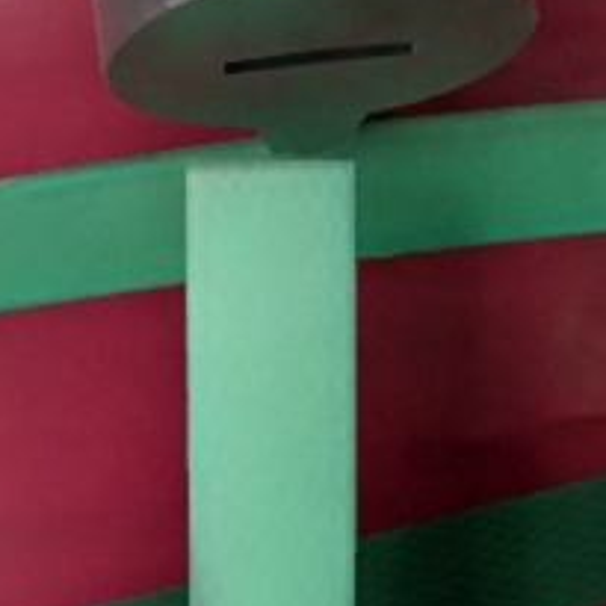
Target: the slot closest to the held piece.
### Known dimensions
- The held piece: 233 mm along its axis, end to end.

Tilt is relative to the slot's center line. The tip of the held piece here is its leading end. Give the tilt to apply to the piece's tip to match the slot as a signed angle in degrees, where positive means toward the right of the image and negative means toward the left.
-7°

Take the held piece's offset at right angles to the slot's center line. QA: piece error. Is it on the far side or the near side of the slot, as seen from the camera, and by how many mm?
Far side, 2.9 mm

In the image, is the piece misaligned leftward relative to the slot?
Yes
